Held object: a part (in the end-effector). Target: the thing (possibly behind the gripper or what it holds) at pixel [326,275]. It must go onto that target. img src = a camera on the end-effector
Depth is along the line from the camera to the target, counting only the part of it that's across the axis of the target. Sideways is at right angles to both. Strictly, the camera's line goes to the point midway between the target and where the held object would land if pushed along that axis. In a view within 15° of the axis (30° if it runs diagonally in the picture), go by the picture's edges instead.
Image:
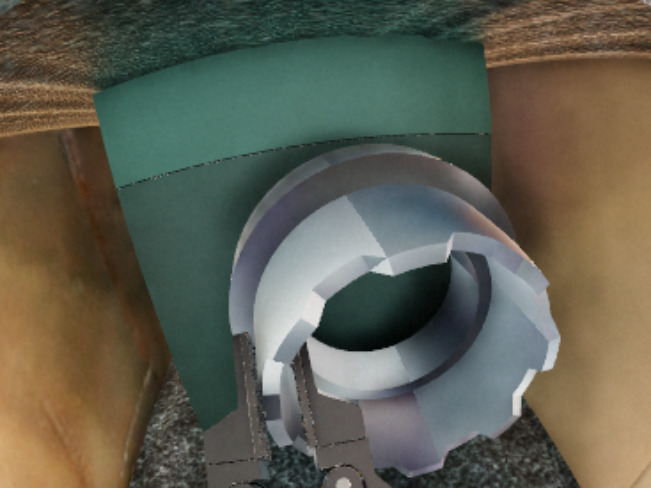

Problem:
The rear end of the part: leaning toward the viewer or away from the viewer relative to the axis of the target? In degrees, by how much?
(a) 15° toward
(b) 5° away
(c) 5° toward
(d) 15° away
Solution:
b
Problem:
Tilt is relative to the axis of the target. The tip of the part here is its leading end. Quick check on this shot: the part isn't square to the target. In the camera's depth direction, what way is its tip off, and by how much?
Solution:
Toward the camera, 5°
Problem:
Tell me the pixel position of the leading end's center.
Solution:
(373, 285)
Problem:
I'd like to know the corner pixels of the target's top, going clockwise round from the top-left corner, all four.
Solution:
(90, 89), (483, 39), (463, 409), (208, 446)
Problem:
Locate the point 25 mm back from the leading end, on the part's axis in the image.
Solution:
(390, 318)
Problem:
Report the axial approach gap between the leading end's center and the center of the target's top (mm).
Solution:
16.8
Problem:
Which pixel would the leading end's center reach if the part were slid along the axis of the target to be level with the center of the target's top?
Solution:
(364, 270)
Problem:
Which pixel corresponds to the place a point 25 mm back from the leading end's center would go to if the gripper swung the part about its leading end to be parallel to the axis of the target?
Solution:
(390, 313)
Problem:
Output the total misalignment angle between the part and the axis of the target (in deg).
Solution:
5
